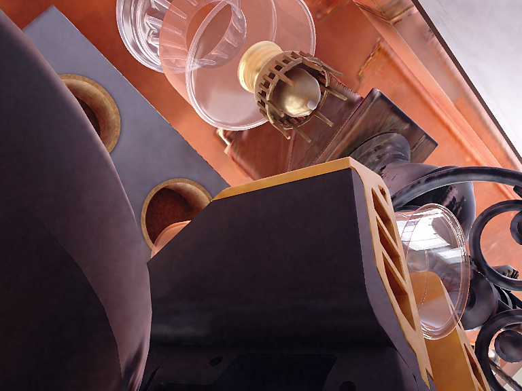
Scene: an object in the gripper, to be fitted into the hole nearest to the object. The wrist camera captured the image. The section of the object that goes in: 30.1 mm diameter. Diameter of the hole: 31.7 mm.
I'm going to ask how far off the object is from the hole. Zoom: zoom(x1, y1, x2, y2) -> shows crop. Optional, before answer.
zoom(0, 110, 270, 380)
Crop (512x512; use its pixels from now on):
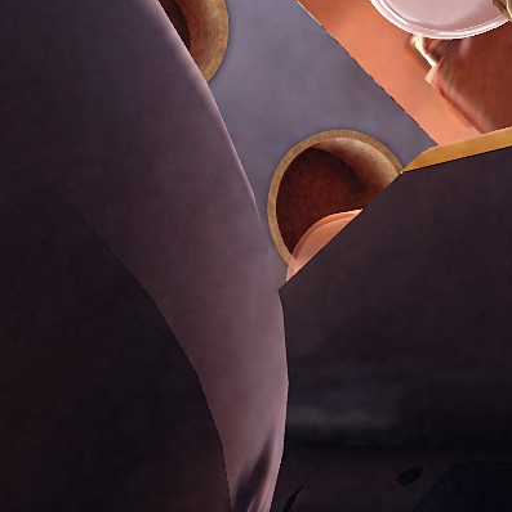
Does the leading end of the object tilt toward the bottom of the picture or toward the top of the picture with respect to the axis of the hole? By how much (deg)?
1 degree up
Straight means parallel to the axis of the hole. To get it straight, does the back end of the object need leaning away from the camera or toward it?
Toward the camera
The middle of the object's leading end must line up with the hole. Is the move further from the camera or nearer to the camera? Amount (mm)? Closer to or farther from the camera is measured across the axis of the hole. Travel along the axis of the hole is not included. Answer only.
8.0 mm further
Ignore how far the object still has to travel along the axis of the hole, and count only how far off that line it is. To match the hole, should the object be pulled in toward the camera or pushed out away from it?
Pushed out
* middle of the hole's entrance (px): (344, 208)
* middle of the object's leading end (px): (346, 281)
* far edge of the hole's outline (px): (407, 207)
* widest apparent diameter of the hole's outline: 143 px
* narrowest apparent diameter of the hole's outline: 130 px
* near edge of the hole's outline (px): (275, 209)
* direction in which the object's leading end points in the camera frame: [-0.68, 0.06, 0.73]
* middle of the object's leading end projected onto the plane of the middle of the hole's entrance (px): (311, 279)
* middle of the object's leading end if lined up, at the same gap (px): (379, 205)
